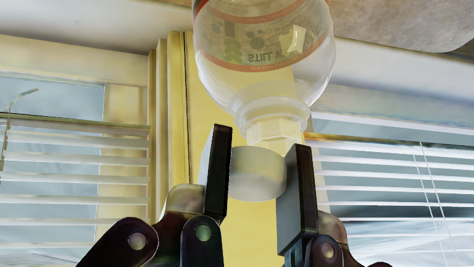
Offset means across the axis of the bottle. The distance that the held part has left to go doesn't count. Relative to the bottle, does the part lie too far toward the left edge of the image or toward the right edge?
It lies too far toward the left edge.
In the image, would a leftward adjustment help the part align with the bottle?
No
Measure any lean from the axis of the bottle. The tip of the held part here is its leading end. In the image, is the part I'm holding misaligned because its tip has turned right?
Yes
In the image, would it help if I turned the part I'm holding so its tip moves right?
No
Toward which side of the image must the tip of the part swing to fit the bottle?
Left
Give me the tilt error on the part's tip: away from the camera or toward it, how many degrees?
Away from the camera, 8°
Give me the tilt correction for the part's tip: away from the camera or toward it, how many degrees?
Toward the camera, 8°
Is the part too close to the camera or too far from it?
Too close
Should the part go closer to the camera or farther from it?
Farther
